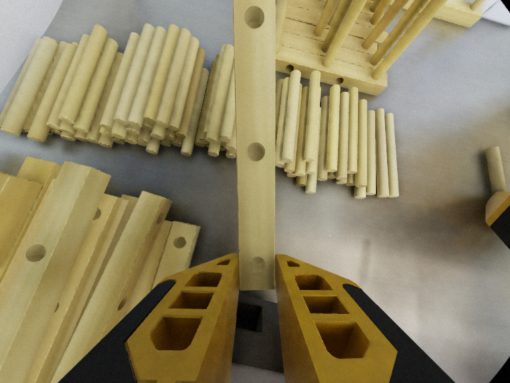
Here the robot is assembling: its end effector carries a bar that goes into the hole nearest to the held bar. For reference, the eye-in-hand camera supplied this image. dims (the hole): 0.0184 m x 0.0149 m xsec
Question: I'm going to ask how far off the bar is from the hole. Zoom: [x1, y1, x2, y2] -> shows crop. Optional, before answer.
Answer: [150, 170, 360, 380]
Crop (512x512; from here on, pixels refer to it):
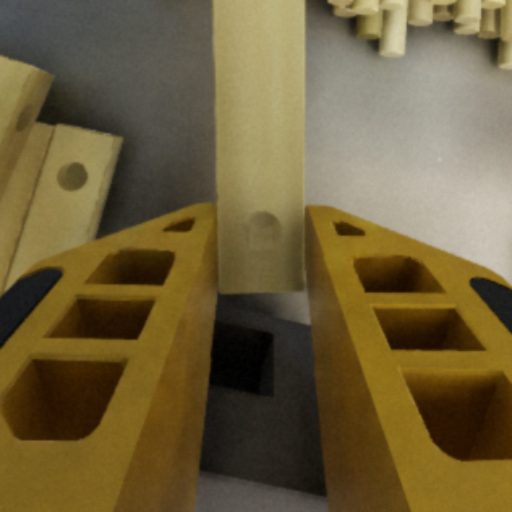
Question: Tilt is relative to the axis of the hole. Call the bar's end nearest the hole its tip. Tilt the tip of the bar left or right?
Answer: Left
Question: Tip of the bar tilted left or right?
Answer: Right
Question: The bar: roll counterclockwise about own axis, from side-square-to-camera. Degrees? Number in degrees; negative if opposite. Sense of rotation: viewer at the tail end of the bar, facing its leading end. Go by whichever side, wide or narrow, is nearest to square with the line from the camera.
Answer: 2
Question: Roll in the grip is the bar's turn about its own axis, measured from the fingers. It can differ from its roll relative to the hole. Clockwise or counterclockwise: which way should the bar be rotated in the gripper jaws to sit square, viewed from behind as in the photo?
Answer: Clockwise
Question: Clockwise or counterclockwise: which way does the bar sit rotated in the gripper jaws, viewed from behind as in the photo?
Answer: Counterclockwise
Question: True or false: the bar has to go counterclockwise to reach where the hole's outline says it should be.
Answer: False.
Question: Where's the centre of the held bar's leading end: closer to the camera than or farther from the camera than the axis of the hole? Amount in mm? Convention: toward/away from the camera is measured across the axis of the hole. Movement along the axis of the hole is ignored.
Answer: Farther, 3 mm
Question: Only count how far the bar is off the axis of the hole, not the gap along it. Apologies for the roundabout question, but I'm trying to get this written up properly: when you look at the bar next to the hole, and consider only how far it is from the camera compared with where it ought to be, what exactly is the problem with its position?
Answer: It's too far from the camera
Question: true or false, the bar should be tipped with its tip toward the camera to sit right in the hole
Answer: false
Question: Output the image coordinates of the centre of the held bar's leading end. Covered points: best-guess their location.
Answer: (260, 272)
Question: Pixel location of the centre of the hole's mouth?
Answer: (234, 354)
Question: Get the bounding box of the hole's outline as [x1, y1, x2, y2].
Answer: [188, 316, 273, 398]
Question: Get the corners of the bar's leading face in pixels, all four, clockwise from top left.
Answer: (222, 255), (296, 253), (304, 292), (219, 295)
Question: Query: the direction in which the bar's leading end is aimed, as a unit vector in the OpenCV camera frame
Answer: [0.01, 0.99, 0.13]
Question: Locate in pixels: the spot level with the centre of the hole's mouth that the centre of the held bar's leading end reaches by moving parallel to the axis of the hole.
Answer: (237, 344)
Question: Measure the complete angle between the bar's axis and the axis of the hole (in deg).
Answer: 19 degrees
